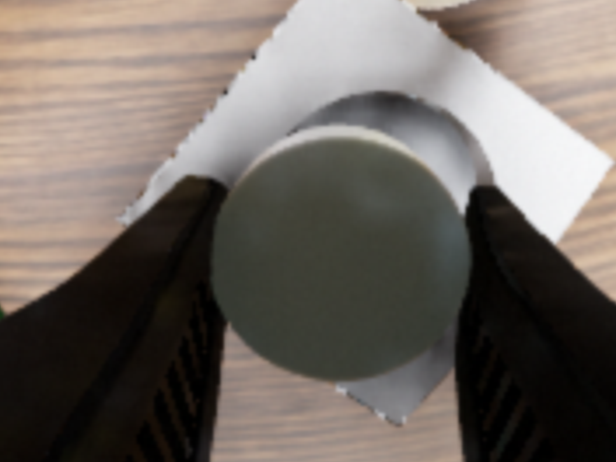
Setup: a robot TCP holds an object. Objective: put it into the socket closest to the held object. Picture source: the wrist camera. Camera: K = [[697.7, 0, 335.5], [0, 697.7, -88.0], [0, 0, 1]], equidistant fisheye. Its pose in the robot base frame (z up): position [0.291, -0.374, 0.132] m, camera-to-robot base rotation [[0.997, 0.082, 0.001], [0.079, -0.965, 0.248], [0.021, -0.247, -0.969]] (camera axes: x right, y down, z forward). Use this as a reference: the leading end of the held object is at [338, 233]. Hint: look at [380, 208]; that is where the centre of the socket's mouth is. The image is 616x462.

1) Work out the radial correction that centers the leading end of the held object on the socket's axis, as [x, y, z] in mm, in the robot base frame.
[6.2, 4.2, 0.0]
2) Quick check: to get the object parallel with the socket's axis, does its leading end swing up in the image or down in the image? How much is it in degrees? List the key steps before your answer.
Leading end at [338, 233]
20 mm back along its center line: [340, 264]
If it were straight, that would be at [342, 265]
The difference has a component of 0.6 px up in the image
At about 7.46 px/mm, that's 0.6 / 7.46 = 0.1 mm
Its rear end leans asin(0.1 / 20) = 0° that way
Answer: 0°
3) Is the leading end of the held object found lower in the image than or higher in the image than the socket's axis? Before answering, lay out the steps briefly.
Leading end at [338, 233], socket at [380, 208]
Gap along the axis ≈ 1.5 mm
Pushed straight in, it lands at [338, 231]
Its miss has a component of 22.5 px down in the image
Scale that way ≈ 6.16 px/mm
Offset = 22.5 / 6.16 = 3.7 mm
Answer: Lower
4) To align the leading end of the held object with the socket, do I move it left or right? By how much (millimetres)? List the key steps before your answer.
Leading end at [338, 233], socket at [380, 208]
Gap along the axis ≈ 1.5 mm
Pushed straight in, it lands at [338, 231]
Its miss has a component of 42.4 px left
Scale that way ≈ 6.47 px/mm
Offset = 42.4 / 6.47 = 6.6 mm
Answer: Right, 6.6 mm
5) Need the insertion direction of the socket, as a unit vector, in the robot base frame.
[0.00, 0.00, -1.00]
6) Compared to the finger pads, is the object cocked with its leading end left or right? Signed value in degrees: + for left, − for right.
1
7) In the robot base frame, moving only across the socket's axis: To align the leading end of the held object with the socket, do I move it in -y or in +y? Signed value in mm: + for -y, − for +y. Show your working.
Move right ≈ 6.6 mm, along [1.00, 0.08, 0.00]
Move down in the image ≈ -3.7 mm, along [0.08, -1.00, 0.00]
y: 6.6 × 0.08 + -3.7 × -1.0 = 4.2 mm
Answer: -4.2
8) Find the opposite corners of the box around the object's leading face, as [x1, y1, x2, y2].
[227, 125, 449, 334]
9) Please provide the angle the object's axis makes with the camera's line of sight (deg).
12°
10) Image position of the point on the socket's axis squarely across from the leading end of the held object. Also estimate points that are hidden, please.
[381, 209]
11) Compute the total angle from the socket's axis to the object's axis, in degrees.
1°
